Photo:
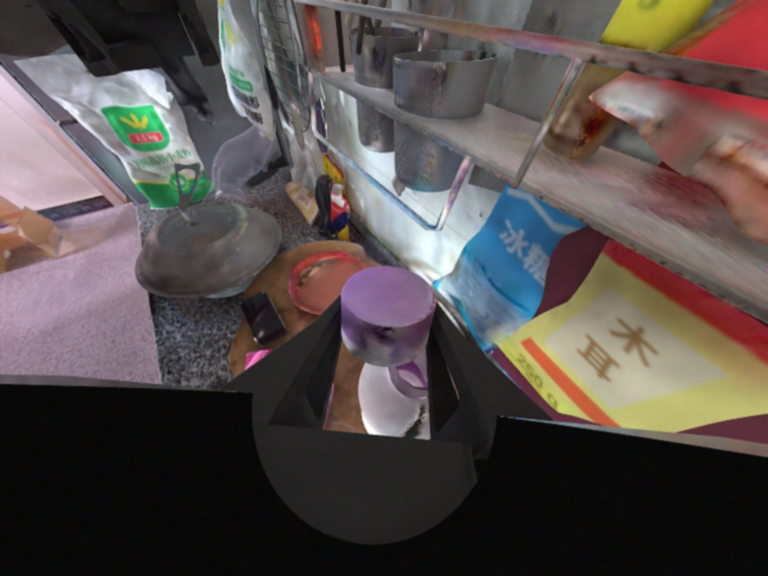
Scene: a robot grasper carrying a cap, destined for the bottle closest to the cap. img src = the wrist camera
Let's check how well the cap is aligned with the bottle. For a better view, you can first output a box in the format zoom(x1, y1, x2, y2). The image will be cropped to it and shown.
zoom(230, 200, 450, 420)
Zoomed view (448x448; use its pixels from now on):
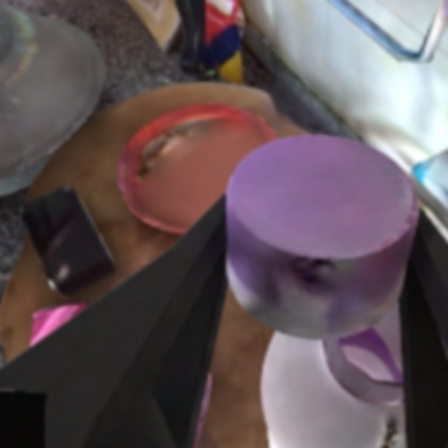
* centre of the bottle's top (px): (390, 322)
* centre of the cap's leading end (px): (315, 261)
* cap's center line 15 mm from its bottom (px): (319, 223)
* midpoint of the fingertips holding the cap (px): (319, 213)
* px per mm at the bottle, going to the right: 2.9
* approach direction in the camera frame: [-0.04, 0.58, 0.81]
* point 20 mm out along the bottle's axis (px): (401, 301)
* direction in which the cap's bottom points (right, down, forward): [-0.07, 0.77, 0.63]
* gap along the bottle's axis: 41 mm
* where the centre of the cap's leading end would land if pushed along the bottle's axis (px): (310, 312)
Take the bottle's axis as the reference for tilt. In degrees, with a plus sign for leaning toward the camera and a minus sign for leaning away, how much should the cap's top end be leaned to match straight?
+15°
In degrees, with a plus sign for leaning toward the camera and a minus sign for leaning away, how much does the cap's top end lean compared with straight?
-15°
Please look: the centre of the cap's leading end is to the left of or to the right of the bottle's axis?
left
